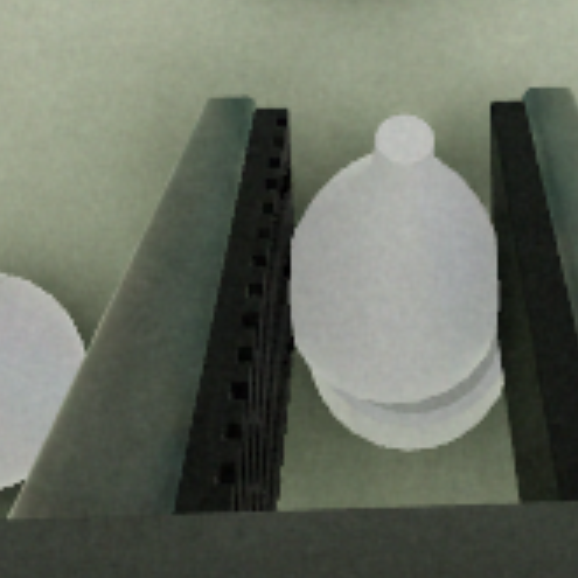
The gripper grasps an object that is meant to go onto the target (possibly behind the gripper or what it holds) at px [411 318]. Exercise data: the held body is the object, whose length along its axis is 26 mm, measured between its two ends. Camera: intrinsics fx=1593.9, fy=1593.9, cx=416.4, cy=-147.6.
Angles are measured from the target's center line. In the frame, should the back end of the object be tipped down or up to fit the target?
down
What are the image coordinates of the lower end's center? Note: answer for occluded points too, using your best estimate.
(392, 301)
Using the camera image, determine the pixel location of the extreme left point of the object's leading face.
(284, 299)
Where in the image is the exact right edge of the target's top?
(514, 319)
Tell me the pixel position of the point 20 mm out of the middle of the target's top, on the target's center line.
(414, 263)
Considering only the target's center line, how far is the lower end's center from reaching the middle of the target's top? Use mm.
Unclear when looking along the axis: about 0 to 13 mm. A look from the side would settle it.
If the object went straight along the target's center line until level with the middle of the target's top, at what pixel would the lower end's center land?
(392, 313)
